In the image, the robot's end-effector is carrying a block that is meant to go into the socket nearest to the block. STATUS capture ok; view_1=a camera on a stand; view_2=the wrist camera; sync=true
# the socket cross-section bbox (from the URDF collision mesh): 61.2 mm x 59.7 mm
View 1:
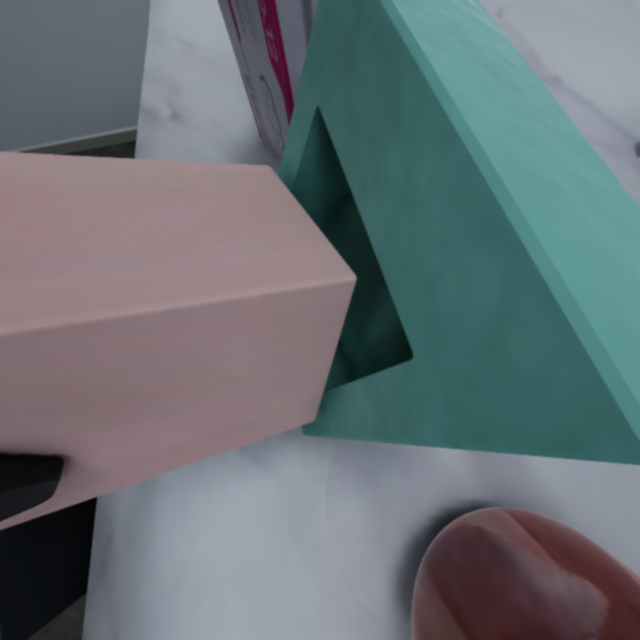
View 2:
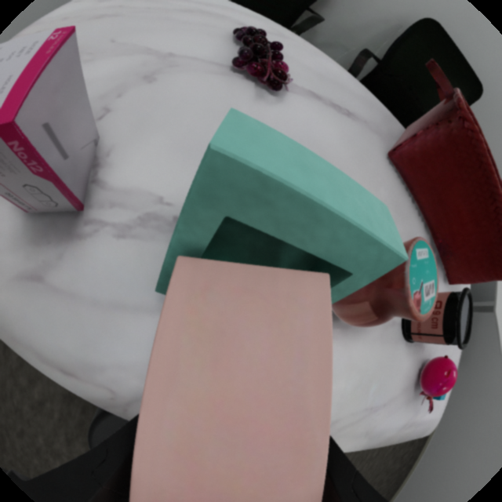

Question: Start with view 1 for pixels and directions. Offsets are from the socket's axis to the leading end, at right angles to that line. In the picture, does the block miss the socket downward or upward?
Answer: It misses downward in the picture.
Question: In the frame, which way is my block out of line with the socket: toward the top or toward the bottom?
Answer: bottom
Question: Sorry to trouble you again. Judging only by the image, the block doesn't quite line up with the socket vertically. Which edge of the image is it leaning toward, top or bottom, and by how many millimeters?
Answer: Bottom, 3.1 mm
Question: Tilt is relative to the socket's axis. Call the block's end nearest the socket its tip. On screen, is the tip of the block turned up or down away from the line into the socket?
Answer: up
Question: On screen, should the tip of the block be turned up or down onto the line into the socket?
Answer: down
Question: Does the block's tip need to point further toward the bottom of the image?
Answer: Yes
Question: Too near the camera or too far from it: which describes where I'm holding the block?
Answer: Too far from it.
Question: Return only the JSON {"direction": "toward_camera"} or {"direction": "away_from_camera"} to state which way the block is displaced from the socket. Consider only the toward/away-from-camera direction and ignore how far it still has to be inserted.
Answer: {"direction": "away_from_camera"}
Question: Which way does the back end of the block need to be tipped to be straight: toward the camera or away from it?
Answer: The back end needs to be tipped toward the camera.
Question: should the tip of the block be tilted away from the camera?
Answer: yes
